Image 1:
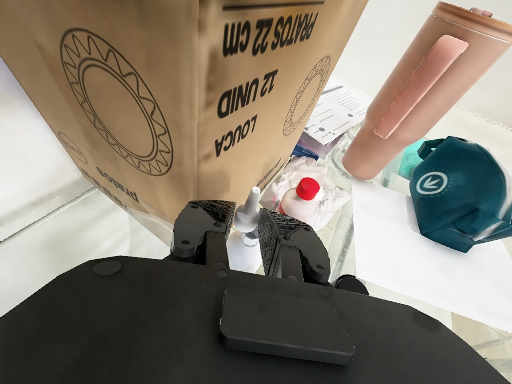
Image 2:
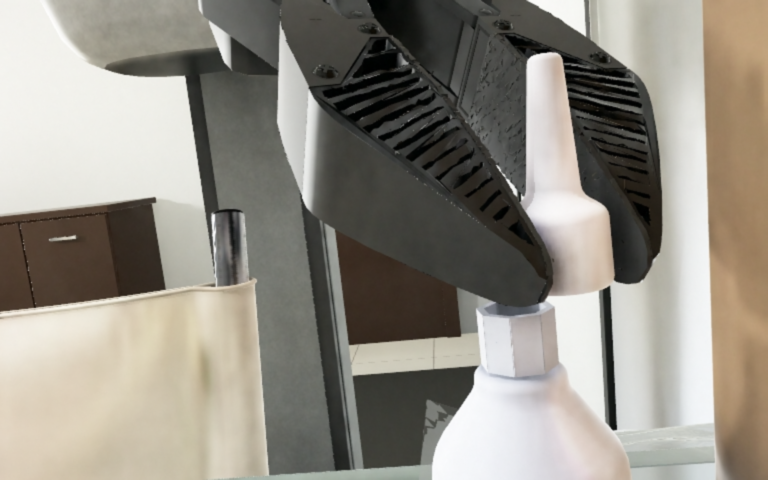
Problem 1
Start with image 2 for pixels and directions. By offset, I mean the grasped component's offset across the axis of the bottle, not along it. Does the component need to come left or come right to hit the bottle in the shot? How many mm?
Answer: Left, 8.7 mm
